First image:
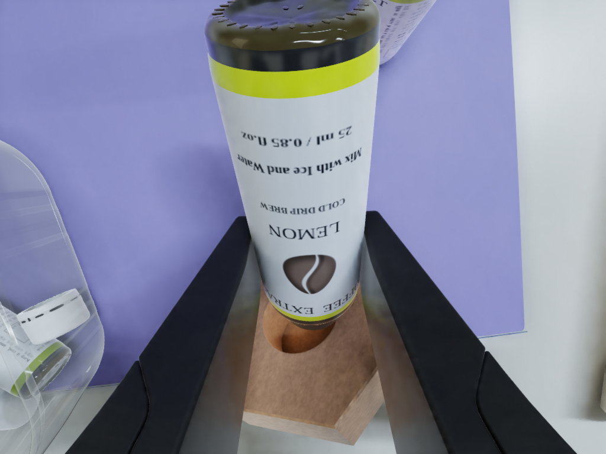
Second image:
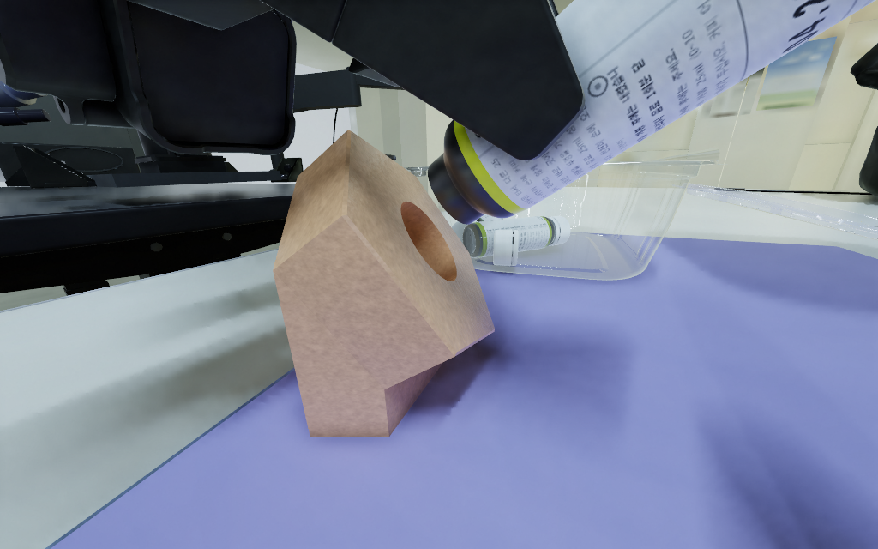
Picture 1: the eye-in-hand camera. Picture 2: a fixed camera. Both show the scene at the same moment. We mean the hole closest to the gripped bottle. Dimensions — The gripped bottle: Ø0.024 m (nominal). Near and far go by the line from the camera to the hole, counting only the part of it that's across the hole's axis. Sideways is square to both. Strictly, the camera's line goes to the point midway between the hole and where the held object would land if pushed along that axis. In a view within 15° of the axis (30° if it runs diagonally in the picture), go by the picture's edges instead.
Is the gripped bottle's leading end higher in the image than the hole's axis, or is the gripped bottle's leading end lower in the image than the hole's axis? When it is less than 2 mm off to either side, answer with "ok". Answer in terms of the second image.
higher
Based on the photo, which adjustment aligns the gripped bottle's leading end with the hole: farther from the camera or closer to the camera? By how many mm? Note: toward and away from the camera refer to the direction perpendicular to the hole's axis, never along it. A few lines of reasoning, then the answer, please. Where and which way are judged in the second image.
The second image: leading end at [452, 193], hole at [430, 240]
The first image: leading end at [313, 303], hole at [299, 314]
Let g be the gap along the axis, d the offset away from the second image's camera, and s the offset downward in the second image
s ≈ -6.7 mm
In the second image it looks 10.2 mm out along the axis: 0.95 g + 0.31 d + 0.01 s = 10.2
In the first image it looks 4.8 mm across the axis (right is positive): -0.93 d + 0.38 s = 4.8
Solving: g = 13.4 mm, d = -7.9 mm
Answer: farther, 7.9 mm
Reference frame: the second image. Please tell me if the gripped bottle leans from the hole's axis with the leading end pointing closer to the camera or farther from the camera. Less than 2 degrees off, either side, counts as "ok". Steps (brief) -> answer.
If it were straight, the gripped bottle would be seen about 81° from end-on
It's seen about 65° from end-on
Its tail end leans 81 - 65 = 16° closer to the camera, so its leading end points farther from the camera
Answer: farther
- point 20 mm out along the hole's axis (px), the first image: [274, 279]
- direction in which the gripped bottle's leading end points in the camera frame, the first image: [0.06, 0.70, 0.71]
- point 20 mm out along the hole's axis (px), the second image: [494, 199]
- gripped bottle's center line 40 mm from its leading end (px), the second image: [646, 46]
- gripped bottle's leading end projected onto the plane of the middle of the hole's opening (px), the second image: [408, 224]
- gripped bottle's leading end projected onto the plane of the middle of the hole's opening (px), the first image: [326, 325]
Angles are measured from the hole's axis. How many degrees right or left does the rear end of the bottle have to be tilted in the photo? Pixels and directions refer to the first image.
14° left.
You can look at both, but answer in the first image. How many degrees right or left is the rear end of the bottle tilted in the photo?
14° right.
